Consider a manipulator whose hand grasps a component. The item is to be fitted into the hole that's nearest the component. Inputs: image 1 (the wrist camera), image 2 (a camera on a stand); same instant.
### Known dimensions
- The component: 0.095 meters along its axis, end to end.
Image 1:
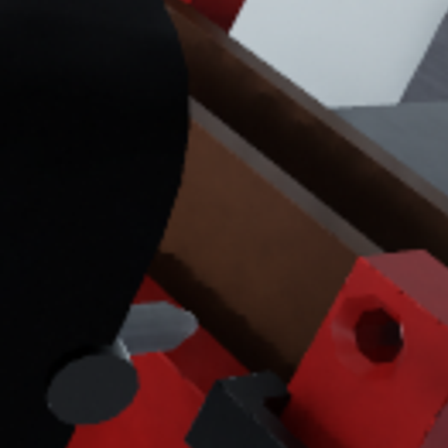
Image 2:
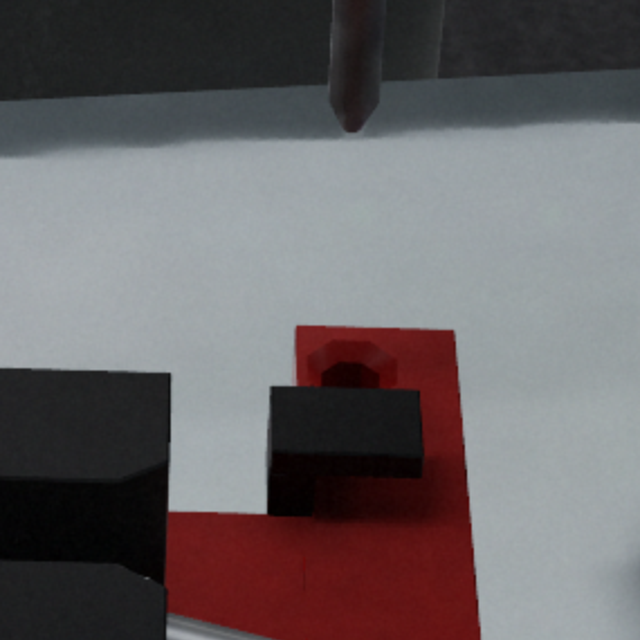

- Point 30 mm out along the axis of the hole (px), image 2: [368, 181]
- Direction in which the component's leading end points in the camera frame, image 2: [-0.02, 0.76, 0.65]
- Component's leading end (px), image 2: [351, 129]
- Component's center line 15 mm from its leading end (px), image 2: [358, 26]
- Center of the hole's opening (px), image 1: [368, 337]

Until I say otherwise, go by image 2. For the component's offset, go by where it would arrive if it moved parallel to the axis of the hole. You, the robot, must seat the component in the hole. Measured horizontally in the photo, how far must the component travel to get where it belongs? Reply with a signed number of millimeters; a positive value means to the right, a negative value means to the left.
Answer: +3 mm
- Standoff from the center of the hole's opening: 34 mm

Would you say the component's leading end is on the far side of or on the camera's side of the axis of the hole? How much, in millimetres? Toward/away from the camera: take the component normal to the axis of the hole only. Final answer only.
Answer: Far side, 5 mm
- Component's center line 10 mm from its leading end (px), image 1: [131, 330]
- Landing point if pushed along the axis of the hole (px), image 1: [374, 297]
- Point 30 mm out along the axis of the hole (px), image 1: [208, 363]
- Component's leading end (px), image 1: [192, 322]
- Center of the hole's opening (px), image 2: [352, 369]
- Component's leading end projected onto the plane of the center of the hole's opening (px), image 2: [334, 341]

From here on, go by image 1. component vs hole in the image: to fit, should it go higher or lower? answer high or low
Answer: low
